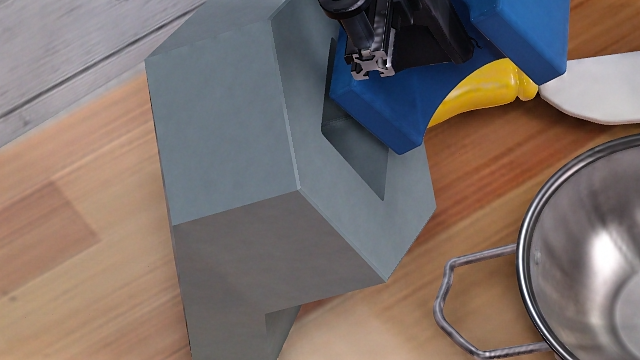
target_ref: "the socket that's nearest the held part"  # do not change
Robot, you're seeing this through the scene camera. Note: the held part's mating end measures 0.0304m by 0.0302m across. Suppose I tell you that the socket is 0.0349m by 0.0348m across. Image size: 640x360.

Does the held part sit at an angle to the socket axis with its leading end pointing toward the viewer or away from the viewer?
away
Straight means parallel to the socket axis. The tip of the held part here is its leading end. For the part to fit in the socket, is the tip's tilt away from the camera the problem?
Yes
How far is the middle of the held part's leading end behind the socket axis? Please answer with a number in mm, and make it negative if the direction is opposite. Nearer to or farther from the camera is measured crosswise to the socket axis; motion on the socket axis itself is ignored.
+5.6
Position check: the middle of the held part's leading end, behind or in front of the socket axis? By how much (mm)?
5.6 mm behind
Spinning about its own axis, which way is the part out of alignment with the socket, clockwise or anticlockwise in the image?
It's out clockwise.
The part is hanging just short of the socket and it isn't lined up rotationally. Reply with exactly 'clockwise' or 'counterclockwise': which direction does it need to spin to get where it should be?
counterclockwise
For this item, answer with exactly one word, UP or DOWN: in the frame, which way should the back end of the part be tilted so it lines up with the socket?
DOWN
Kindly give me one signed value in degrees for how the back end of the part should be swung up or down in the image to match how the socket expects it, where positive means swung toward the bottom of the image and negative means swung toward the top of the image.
+8°
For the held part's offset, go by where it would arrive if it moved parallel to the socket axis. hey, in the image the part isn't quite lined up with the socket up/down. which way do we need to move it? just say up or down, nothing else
down
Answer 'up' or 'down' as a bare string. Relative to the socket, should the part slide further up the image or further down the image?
down
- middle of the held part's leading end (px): (368, 88)
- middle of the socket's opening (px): (357, 118)
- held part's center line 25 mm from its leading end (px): (437, 53)
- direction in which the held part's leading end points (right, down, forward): [-0.73, 0.36, 0.58]
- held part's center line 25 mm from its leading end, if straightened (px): (447, 64)
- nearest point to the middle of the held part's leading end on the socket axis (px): (367, 115)
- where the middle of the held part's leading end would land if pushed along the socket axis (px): (358, 91)
